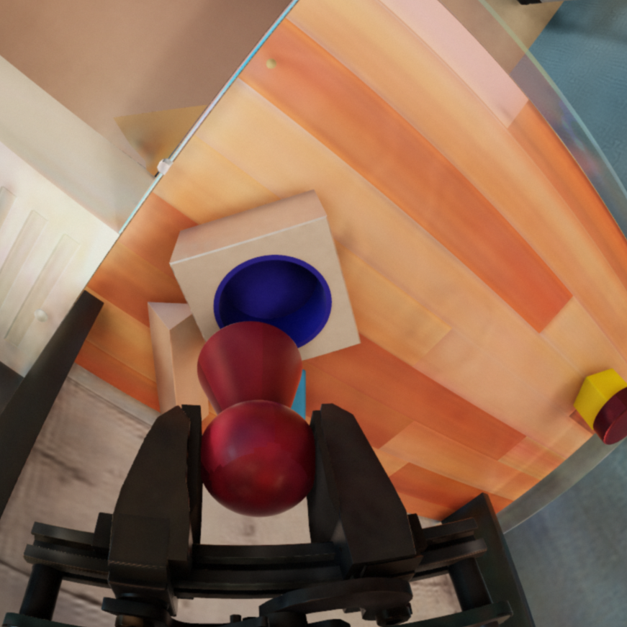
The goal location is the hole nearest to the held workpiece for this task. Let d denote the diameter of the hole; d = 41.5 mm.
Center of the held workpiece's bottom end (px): (249, 368)
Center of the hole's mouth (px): (273, 307)
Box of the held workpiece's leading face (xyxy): [197, 320, 301, 411]
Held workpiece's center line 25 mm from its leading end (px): (252, 401)
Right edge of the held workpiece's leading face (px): (301, 363)
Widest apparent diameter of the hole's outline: 108 px
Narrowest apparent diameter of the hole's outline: 89 px
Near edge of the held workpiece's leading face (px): (245, 320)
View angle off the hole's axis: 33°
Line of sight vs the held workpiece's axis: 26°
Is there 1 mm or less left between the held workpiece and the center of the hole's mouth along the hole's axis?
No
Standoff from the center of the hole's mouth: 1.60 cm
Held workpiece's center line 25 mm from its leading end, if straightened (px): (250, 415)
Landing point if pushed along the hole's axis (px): (249, 342)
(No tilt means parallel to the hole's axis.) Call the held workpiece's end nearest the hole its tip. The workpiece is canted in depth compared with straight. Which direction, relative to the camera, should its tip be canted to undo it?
Toward the camera
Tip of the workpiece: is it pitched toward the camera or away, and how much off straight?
Away, 14°
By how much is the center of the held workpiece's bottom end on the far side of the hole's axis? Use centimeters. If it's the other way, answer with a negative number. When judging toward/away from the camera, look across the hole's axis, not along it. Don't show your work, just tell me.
+1.62
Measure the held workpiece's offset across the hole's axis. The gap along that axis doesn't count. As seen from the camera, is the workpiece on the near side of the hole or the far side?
far
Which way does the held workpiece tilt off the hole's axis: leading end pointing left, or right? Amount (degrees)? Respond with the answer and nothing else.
2° left
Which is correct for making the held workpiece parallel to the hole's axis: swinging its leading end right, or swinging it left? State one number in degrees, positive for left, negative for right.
-2
